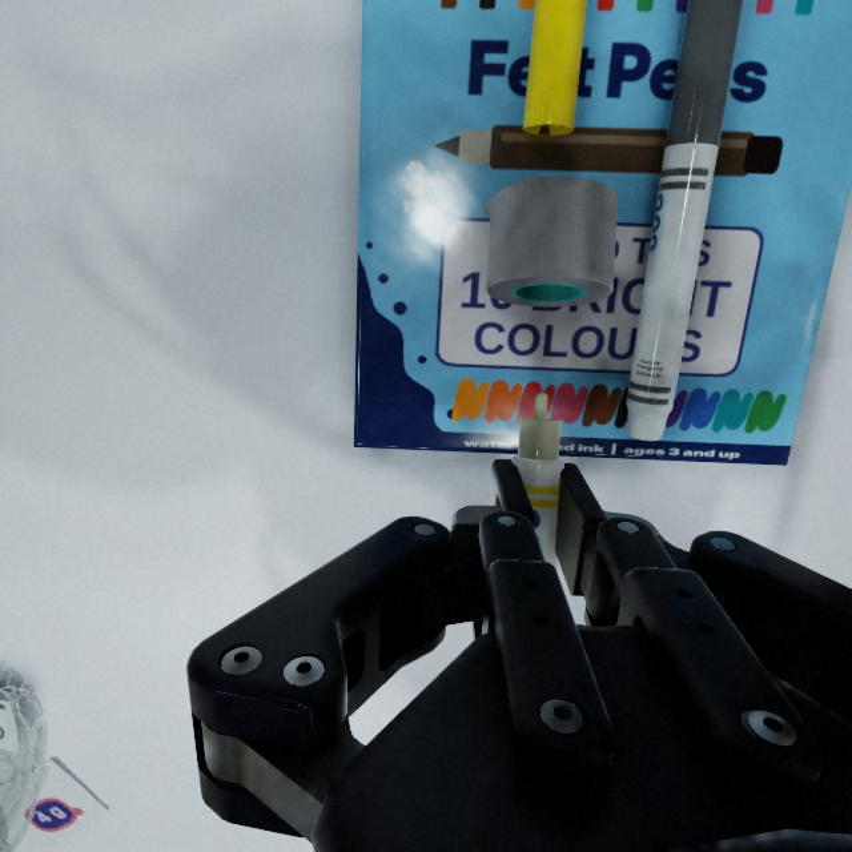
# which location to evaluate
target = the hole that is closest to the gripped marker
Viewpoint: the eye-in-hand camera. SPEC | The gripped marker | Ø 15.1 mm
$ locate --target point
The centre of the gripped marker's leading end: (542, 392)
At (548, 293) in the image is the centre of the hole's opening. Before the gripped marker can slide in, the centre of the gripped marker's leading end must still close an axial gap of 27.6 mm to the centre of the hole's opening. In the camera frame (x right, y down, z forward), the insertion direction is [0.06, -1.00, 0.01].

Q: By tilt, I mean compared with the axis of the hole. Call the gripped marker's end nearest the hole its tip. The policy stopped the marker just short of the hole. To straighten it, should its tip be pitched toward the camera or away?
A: Its tip should be pitched away from the camera.
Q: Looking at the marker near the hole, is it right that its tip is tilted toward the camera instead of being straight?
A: Yes
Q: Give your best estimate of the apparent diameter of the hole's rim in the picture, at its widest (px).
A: 65
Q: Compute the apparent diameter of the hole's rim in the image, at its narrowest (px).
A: 16
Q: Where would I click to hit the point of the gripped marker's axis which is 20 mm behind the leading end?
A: (537, 461)
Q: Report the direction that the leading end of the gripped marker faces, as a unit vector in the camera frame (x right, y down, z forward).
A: [0.05, -1.00, -0.06]
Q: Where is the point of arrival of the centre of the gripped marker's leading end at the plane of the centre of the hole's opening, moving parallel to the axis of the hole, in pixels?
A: (547, 296)
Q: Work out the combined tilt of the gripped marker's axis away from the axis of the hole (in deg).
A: 4
